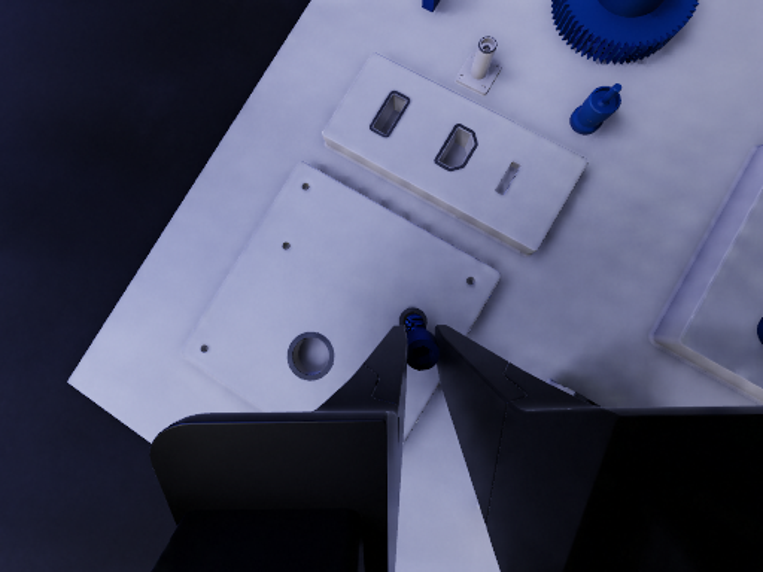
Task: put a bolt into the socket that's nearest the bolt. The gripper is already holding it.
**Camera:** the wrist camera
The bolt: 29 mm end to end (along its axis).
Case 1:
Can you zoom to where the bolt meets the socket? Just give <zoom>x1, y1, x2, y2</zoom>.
<zoom>330, 250, 480, 400</zoom>
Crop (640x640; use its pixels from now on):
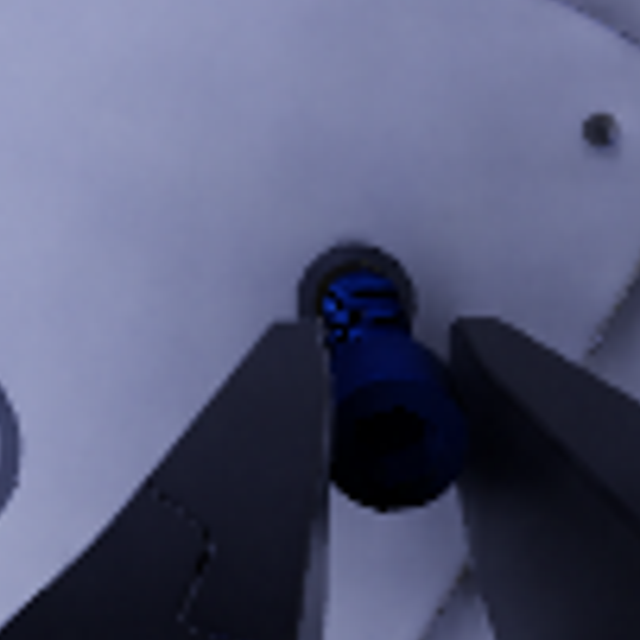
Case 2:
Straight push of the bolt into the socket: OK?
Not yet. Tilt the bolt's tail end 3 degrees left and 22 degrees up in the image, pivoting on its leading end. Then slide it straight in.
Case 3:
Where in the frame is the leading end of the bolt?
(361, 303)
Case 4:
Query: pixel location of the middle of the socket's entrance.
(355, 303)
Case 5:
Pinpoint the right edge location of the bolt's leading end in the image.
(400, 303)
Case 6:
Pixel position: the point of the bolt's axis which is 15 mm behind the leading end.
(377, 370)
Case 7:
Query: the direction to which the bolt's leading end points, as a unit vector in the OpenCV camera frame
[0.01, -0.29, 0.96]
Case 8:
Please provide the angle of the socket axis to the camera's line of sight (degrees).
3
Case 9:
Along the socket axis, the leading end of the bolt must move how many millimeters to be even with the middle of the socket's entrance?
Can't tell exactly when looking along the axis: about 0 to 10 mm. A look from the side would help.
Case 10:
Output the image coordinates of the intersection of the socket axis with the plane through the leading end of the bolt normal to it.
(356, 304)
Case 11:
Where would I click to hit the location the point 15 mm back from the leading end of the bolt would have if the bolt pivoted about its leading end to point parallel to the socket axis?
(369, 310)
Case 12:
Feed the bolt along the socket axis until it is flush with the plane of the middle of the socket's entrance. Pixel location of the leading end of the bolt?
(360, 302)
